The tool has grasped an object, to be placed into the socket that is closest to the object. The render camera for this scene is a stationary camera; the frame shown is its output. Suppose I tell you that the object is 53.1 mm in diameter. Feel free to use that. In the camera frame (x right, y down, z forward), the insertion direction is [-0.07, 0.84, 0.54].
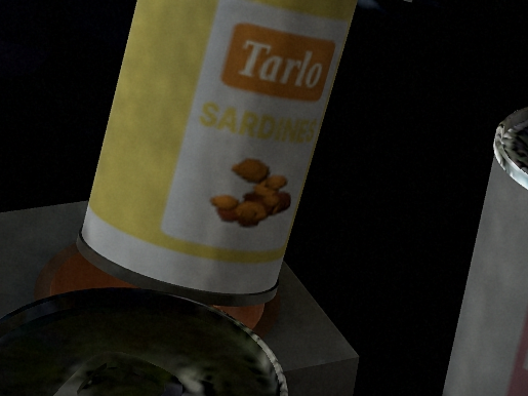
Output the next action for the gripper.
Swing the object's top 11 deg to the left and 16 deg toward the viewer, pivoting on its leading end. Move the object 4.5 mm to the left and 1.7 mm away from the viewer. Then slide it straight in.
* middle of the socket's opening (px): (157, 292)
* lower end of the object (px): (177, 265)
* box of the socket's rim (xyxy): [49, 235, 264, 358]
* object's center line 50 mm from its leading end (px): (226, 78)
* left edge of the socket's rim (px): (50, 285)
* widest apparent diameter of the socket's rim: 215 px
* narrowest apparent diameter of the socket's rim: 122 px
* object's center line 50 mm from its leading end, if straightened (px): (188, 89)
